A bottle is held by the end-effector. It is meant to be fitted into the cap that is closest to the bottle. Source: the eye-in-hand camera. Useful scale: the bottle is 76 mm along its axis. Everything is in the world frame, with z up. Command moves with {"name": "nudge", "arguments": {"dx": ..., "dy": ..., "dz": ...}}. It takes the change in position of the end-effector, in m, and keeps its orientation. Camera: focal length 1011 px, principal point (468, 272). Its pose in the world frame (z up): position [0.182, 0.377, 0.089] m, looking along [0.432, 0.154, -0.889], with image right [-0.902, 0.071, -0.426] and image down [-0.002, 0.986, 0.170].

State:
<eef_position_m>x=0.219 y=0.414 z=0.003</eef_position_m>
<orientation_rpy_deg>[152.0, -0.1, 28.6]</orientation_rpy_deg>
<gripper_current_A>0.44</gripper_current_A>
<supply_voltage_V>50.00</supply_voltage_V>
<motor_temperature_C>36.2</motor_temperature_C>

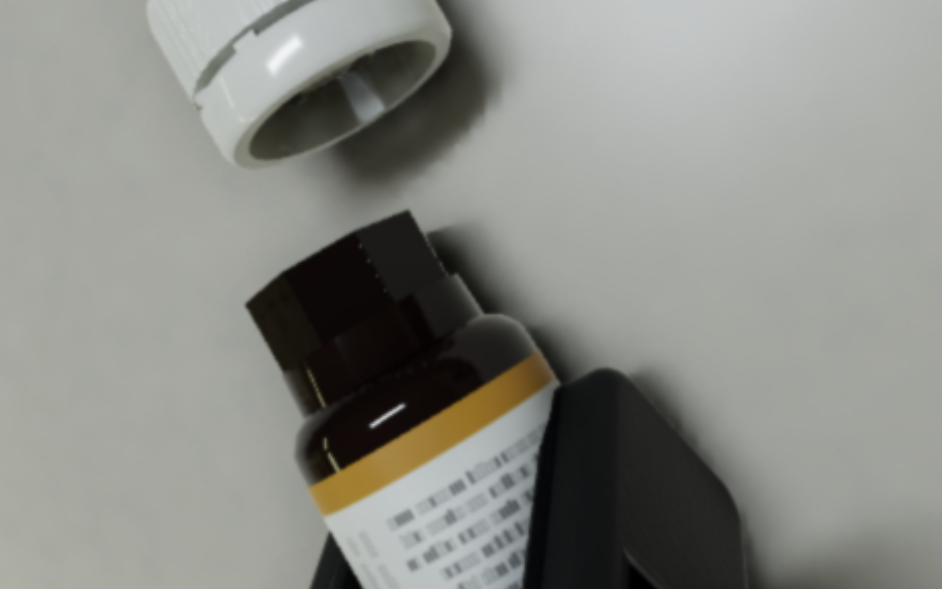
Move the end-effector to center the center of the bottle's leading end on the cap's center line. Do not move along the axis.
{"name": "nudge", "arguments": {"dx": -0.008, "dy": -0.005, "dz": 0.001}}
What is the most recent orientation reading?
[152.0, -0.1, 28.6]
